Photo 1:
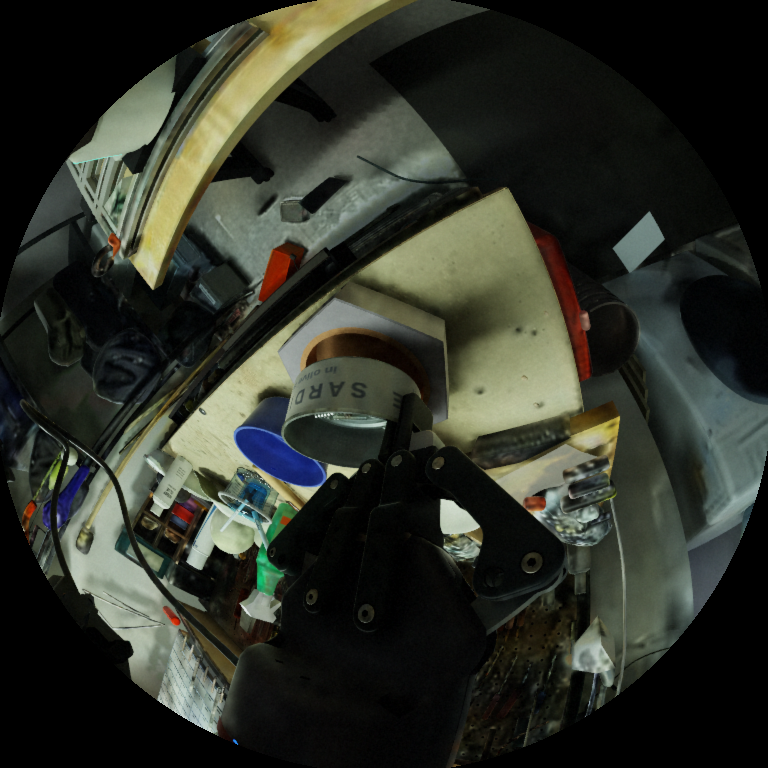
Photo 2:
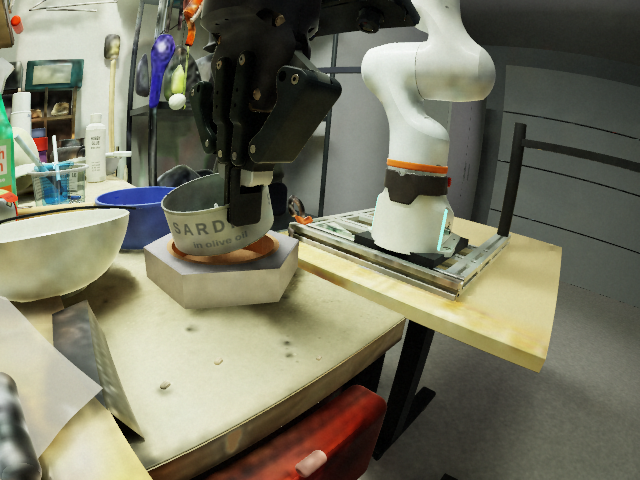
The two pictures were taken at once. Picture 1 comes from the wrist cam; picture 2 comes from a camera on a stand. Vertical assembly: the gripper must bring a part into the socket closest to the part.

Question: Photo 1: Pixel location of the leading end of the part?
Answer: x=356, y=396
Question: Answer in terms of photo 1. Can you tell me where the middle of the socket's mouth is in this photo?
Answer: x=362, y=386
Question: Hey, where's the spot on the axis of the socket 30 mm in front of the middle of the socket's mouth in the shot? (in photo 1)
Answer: x=349, y=419
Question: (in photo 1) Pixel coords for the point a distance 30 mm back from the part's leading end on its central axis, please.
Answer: x=352, y=439
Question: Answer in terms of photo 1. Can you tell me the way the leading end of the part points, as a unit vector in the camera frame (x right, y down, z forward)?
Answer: [0.03, -0.81, 0.58]
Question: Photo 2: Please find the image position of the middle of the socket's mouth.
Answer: x=222, y=242
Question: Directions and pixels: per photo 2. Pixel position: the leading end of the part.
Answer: x=223, y=229
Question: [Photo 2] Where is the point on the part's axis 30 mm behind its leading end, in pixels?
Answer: x=215, y=194
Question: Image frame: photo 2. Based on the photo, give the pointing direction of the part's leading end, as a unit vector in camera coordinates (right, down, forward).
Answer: [0.09, 0.86, 0.49]
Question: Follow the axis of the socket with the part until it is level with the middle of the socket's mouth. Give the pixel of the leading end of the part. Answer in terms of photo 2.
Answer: x=224, y=242
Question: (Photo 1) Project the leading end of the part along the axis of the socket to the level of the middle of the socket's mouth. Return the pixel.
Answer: x=361, y=385
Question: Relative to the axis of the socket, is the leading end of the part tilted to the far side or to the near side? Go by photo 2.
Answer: Far side
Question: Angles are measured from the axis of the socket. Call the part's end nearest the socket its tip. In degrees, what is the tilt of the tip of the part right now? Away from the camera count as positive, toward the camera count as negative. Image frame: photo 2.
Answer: +9°
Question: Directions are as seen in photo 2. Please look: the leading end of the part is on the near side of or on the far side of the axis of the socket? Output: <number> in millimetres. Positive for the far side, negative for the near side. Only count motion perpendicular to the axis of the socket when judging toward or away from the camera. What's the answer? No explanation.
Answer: 0.3
